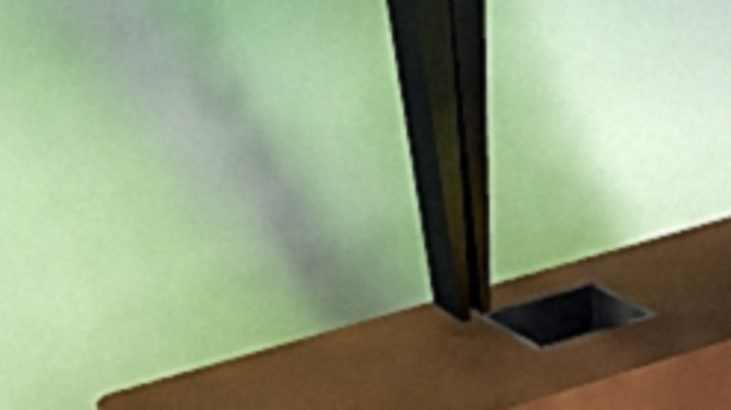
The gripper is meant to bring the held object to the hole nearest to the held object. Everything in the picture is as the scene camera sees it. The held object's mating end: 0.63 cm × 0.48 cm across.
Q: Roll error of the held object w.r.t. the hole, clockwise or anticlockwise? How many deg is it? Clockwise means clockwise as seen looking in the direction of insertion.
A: Anticlockwise, 0.6°
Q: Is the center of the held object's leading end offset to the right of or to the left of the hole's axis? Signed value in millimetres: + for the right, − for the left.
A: -8.7
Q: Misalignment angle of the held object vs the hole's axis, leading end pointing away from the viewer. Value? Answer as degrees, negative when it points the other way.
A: 3.8
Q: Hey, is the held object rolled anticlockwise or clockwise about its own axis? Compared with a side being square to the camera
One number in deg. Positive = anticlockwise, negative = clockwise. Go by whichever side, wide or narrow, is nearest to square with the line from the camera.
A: 28.8
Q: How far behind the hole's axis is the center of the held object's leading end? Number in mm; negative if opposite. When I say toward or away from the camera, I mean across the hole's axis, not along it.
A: -0.8
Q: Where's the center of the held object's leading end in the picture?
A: (462, 308)
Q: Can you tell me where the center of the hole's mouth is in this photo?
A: (566, 315)
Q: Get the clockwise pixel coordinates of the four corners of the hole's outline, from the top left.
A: (485, 315), (590, 285), (648, 315), (541, 347)
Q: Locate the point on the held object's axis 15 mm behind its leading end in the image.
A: (448, 142)
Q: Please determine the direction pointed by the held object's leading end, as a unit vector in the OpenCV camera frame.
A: [0.06, 0.88, 0.47]
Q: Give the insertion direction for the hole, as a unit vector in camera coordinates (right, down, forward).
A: [0.06, 0.91, 0.41]
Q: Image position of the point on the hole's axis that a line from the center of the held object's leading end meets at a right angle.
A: (565, 296)
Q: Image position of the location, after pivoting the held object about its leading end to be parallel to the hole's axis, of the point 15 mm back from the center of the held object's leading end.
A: (447, 138)
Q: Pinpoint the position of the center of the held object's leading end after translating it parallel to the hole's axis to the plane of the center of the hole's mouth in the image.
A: (463, 327)
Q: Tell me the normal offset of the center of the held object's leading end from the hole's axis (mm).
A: 8.8 mm
